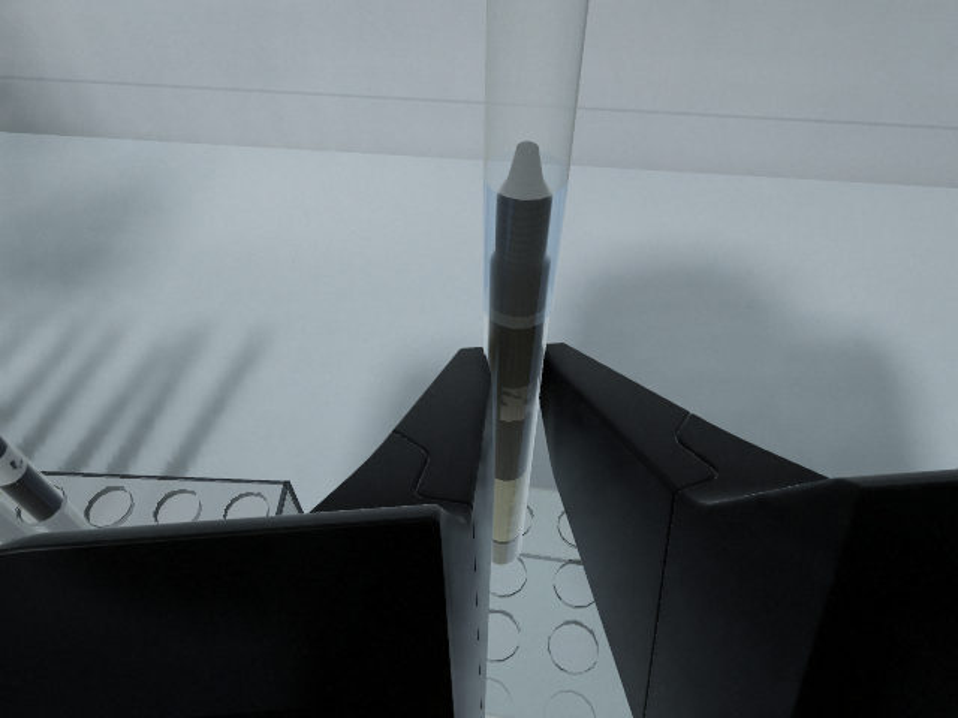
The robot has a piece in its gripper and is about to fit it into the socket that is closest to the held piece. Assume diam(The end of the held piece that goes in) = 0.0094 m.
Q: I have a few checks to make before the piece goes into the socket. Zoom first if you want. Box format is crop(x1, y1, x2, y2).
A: crop(430, 450, 580, 600)
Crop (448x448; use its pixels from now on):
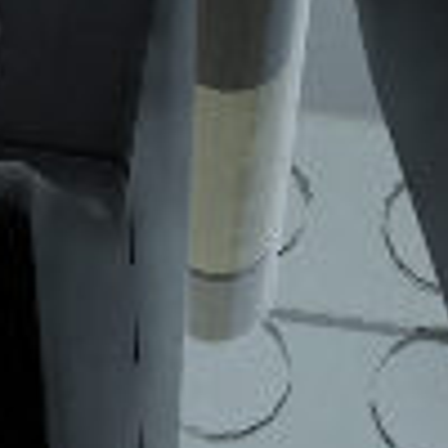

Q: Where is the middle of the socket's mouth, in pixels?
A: [220, 366]

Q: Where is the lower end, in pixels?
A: [214, 293]

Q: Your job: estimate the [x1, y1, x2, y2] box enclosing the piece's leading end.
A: [156, 238, 273, 350]

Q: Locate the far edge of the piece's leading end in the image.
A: [216, 237]

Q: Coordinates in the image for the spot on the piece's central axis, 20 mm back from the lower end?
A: [222, 181]

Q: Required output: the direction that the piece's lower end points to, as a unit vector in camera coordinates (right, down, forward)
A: [0.00, 0.63, 0.78]

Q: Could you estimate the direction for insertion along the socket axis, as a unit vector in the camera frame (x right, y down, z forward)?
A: [0.01, 0.62, 0.78]

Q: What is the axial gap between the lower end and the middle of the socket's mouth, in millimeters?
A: 11.2

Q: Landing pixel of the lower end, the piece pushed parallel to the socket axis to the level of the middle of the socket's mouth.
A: [213, 346]

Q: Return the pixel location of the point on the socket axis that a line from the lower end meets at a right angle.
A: [222, 313]

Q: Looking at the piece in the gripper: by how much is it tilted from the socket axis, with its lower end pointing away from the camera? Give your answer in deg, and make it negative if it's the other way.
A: 0

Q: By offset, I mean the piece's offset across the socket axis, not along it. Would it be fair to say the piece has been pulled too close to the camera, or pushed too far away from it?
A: pushed

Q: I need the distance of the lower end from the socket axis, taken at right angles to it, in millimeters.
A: 1.8
